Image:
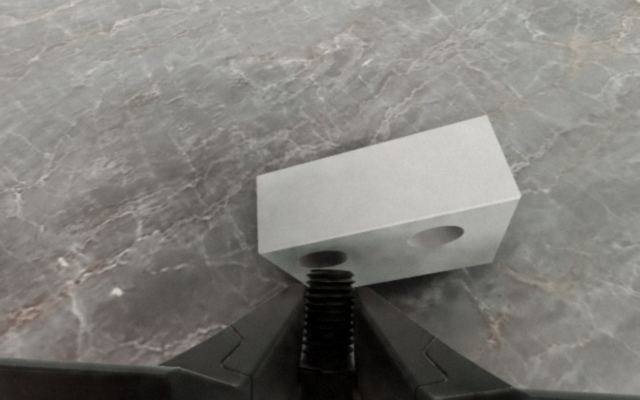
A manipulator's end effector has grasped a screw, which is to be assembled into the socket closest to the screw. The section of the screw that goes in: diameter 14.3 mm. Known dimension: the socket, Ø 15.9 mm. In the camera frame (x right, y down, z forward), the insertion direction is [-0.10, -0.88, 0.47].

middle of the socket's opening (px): x=323, y=260
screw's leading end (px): x=331, y=270
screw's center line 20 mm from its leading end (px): x=327, y=344
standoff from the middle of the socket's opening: 5.1 mm
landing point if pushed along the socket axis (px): x=328, y=253
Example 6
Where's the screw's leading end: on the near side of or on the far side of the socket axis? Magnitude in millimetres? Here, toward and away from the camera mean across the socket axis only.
near side, 4.9 mm
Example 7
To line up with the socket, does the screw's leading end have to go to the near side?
no
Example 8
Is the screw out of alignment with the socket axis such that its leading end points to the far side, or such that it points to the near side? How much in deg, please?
near side, 13°
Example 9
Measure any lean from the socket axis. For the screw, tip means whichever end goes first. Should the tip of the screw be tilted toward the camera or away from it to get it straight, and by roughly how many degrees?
Away from the camera, 13°
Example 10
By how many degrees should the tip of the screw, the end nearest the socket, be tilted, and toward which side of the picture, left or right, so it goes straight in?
10° to the left
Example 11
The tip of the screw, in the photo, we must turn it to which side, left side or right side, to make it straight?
left
